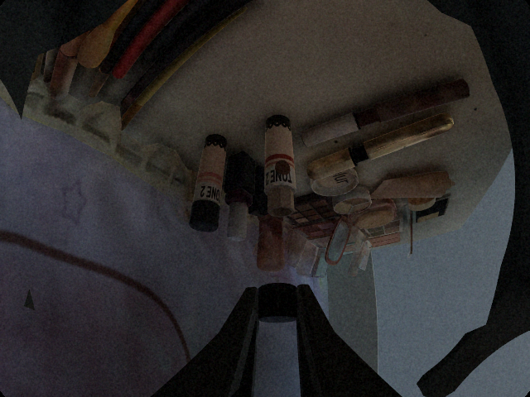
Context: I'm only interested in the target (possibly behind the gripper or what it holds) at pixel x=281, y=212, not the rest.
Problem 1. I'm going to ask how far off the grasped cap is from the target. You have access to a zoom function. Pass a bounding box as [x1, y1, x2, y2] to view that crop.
[180, 170, 360, 350]
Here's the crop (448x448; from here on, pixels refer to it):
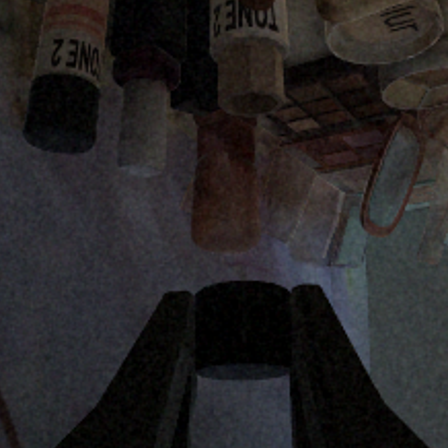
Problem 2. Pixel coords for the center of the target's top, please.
[251, 104]
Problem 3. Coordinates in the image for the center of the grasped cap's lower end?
[242, 295]
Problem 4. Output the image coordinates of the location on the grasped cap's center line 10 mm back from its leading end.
[243, 343]
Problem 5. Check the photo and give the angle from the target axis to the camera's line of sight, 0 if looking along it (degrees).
66
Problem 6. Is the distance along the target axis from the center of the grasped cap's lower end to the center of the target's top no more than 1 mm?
No
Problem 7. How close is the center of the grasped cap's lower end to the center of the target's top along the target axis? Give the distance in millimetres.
43.1 mm
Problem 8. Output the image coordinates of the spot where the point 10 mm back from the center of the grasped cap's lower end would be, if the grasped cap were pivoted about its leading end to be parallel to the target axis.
[243, 344]
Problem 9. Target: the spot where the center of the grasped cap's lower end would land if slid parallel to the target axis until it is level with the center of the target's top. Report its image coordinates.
[240, 99]
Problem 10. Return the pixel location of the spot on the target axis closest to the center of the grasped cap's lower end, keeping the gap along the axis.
[254, 296]
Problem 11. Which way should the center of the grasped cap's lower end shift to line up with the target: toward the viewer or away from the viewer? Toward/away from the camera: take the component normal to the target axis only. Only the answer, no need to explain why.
Away
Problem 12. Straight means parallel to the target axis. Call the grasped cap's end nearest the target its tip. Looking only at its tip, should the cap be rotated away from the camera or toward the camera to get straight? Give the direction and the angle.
Toward the camera, 14°
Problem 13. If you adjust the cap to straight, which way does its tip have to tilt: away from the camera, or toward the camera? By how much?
Toward the camera, 14 degrees
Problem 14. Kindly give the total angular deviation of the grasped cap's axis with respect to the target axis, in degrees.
14
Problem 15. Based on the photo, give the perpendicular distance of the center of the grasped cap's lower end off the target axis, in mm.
3.6
